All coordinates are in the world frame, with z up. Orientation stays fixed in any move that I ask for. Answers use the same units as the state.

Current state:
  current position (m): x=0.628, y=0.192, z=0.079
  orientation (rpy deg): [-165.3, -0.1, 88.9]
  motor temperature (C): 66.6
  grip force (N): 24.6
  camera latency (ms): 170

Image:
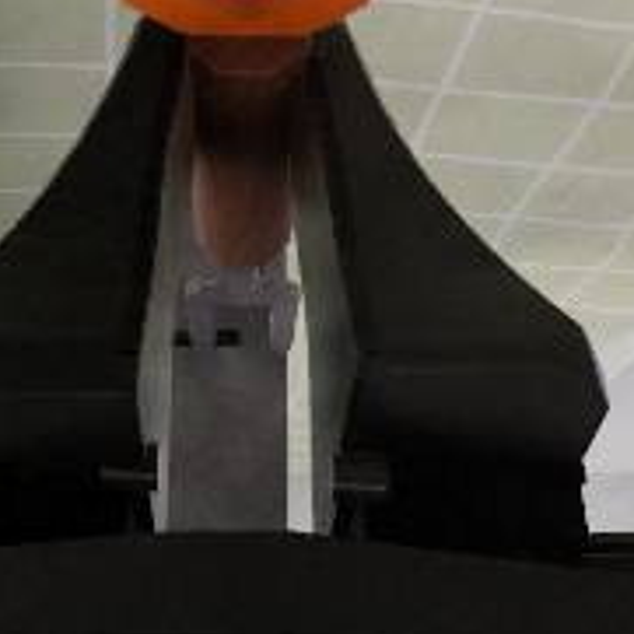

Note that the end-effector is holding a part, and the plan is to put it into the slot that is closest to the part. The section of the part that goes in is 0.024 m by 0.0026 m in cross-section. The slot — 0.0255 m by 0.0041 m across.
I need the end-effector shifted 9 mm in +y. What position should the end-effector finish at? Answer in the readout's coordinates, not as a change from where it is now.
x=0.628, y=0.201, z=0.079
